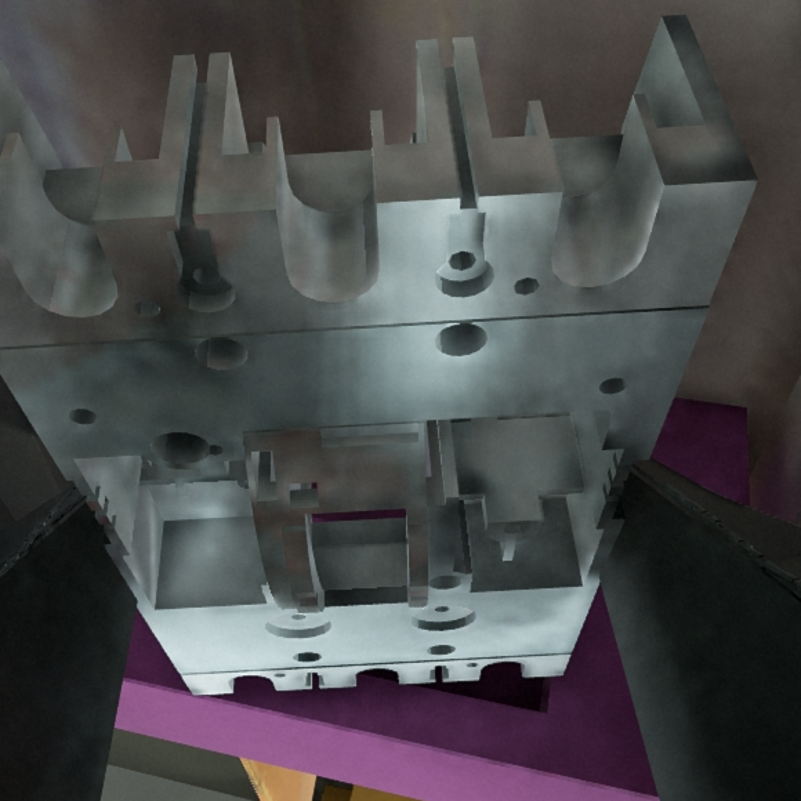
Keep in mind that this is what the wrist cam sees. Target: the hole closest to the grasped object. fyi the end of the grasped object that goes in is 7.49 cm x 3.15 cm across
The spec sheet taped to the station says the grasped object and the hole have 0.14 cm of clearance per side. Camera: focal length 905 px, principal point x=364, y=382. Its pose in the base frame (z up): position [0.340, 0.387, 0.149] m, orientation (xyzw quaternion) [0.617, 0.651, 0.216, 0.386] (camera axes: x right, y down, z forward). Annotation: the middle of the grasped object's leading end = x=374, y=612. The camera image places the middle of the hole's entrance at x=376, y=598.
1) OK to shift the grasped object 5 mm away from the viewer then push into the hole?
Not yet. Swing the grasped object's tail end 4° away from the viewer, pivoting on its leading end. Twist it 16° clockwise, as seen from its tail end. Then make that move, and slide it straight in.
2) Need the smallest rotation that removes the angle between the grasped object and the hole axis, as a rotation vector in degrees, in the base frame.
[0, -3, 2]
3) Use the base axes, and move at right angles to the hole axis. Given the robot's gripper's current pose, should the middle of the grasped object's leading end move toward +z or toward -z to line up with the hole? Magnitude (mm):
-z, 5 mm
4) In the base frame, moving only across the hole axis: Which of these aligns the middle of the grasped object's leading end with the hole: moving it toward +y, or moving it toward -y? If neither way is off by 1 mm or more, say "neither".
neither
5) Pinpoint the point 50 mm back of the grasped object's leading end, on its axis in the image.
x=363, y=498
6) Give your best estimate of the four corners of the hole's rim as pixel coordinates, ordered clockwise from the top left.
x=233, y=502, x=564, y=562, x=547, y=713, x=182, y=636
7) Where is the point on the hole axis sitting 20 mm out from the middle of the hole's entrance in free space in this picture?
x=371, y=553
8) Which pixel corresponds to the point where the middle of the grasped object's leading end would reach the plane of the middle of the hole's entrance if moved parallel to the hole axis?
x=374, y=618
